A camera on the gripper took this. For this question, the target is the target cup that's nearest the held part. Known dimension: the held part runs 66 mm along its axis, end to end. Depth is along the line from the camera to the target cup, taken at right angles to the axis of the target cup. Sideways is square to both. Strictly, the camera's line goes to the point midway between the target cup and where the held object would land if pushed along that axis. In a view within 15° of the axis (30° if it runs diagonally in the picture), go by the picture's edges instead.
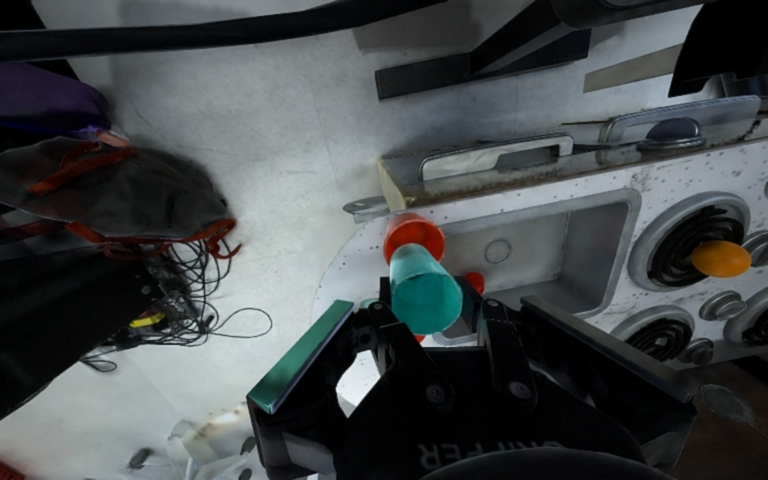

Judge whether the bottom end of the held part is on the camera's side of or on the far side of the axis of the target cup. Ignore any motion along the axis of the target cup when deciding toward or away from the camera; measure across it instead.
far side
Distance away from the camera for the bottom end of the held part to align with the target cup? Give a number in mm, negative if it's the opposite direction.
-7.1
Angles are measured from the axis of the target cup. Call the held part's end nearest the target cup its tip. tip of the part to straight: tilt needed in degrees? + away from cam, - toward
-5°
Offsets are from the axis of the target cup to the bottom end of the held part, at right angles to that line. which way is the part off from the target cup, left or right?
left
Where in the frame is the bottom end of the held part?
(410, 261)
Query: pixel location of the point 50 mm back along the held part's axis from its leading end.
(421, 291)
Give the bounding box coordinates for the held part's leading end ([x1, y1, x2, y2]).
[390, 242, 430, 279]
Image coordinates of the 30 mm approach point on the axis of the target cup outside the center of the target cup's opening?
(422, 266)
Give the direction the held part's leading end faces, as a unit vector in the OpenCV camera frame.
[-0.05, -0.33, 0.94]
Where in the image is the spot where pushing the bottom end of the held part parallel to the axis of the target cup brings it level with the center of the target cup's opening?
(409, 259)
